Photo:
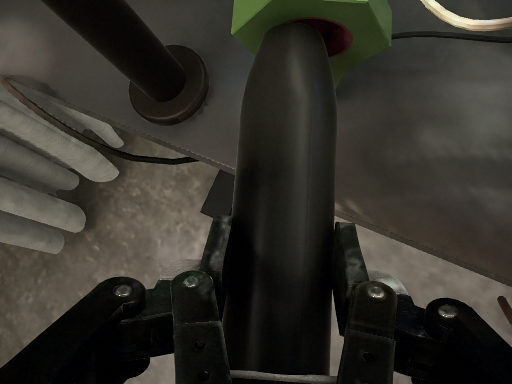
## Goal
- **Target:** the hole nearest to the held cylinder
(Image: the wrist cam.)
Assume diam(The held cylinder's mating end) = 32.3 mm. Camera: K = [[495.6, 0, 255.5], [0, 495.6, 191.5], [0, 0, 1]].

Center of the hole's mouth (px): [311, 40]
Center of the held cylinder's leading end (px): [293, 37]
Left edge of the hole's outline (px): [272, 39]
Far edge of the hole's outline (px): [309, 59]
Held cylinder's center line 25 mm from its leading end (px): [289, 93]
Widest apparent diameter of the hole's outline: 76 px
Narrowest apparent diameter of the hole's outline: 40 px
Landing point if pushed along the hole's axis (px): [293, 33]
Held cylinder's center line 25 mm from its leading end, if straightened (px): [289, 93]
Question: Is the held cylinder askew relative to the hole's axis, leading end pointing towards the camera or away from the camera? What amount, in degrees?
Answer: 1° away
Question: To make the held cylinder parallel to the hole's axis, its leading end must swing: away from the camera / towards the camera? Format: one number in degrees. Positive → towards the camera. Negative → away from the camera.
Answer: 1
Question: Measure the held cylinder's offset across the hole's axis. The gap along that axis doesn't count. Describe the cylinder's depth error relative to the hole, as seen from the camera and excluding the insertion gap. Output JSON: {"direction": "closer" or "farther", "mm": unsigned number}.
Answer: {"direction": "closer", "mm": 5.6}
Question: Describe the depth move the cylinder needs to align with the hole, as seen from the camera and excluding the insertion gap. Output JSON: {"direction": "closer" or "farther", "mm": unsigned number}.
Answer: {"direction": "farther", "mm": 5.6}
